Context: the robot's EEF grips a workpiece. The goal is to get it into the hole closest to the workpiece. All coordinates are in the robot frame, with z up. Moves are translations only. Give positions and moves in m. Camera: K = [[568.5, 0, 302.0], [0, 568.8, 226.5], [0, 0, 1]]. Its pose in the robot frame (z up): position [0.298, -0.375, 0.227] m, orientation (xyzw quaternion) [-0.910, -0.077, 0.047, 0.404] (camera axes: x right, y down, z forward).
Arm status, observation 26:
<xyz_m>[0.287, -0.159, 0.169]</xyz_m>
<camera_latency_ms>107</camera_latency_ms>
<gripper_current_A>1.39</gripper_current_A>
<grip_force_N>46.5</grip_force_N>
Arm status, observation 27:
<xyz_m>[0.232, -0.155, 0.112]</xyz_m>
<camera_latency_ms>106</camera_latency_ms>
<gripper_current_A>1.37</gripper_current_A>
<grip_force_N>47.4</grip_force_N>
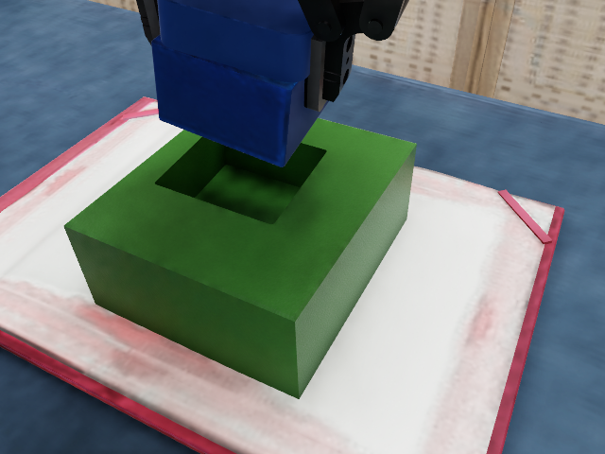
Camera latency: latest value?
106 ms
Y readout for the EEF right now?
-0.155
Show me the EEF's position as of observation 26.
[0.287, -0.159, 0.169]
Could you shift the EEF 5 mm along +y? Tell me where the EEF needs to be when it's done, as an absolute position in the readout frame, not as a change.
[0.232, -0.150, 0.112]
